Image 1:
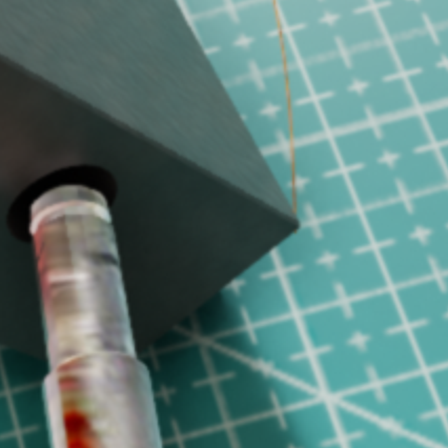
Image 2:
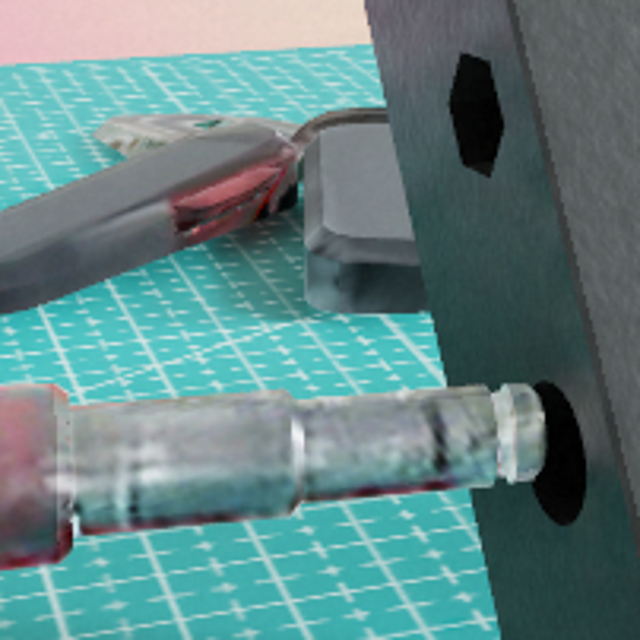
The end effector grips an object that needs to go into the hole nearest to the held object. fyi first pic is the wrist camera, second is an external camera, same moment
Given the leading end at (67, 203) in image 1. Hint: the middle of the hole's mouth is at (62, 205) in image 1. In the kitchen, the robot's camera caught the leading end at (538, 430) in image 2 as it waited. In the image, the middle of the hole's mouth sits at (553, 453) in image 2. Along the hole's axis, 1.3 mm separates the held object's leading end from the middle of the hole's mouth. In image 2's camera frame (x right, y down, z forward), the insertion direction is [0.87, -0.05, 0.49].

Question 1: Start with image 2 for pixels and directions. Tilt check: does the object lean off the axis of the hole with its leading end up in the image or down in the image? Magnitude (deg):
down, 5°
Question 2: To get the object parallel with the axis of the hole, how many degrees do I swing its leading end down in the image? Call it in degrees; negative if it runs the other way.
-5
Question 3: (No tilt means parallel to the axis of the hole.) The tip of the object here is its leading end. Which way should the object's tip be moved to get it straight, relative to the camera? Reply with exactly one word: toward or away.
away
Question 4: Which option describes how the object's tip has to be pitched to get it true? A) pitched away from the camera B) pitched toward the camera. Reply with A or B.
A
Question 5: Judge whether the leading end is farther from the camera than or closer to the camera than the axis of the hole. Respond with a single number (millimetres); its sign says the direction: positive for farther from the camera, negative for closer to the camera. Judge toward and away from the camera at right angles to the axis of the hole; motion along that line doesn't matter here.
-0.9
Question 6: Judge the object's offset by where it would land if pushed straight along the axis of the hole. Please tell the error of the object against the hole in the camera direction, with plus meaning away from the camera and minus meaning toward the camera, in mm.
-0.9 mm
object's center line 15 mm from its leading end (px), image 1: (91, 354)
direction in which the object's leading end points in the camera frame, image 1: [-0.14, -0.81, 0.57]
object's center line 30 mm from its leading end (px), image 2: (101, 468)
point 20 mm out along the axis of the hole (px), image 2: (285, 503)
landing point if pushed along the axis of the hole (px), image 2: (555, 427)
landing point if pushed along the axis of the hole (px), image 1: (61, 191)
